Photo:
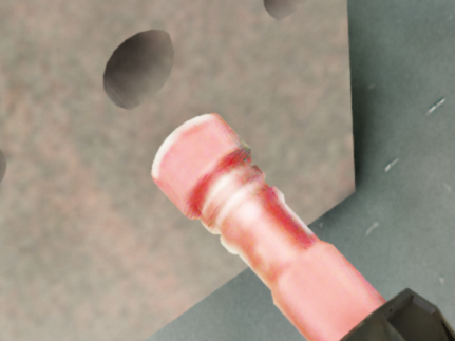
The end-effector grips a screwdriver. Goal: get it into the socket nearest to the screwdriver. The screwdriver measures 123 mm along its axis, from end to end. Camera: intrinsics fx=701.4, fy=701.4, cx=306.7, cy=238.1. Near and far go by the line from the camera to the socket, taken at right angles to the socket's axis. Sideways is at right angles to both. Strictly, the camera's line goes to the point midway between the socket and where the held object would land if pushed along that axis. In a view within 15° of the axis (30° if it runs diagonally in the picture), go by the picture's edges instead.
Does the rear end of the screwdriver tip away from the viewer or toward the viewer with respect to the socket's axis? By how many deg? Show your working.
Leading end at x=182, y=146
30 mm back along its center line: x=301, y=276
If it were straight, that would be at x=291, y=267
The difference has a component of 16.5 px away from the viewer
At about 2.88 px/mm, that's 16.5 / 2.88 = 5.7 mm
Its rear end leans asin(5.7 / 30) = 11° that way, so its leading end points toward the viewer
So: 11° away
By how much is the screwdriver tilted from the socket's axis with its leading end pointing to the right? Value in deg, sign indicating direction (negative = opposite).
0
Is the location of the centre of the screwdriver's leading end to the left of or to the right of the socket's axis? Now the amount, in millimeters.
3.6 mm left
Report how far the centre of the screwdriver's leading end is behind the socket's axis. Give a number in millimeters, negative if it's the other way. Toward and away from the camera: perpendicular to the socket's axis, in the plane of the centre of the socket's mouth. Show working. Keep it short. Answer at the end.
Leading end at x=182, y=146, socket at x=140, y=69
Gap along the axis ≈ 23.4 mm
Pushed straight in, it lands at x=113, y=69
Its miss has a component of 18.0 px toward the viewer
Scale that way ≈ 4.19 px/mm
Offset = 18.0 / 4.19 = 4.3 mm
So: -4.3
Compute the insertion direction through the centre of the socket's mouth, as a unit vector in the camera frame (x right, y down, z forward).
[-0.61, -0.65, 0.45]
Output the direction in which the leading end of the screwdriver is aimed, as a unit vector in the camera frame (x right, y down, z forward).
[-0.66, -0.70, 0.27]
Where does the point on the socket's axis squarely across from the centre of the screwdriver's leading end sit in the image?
x=209, y=143
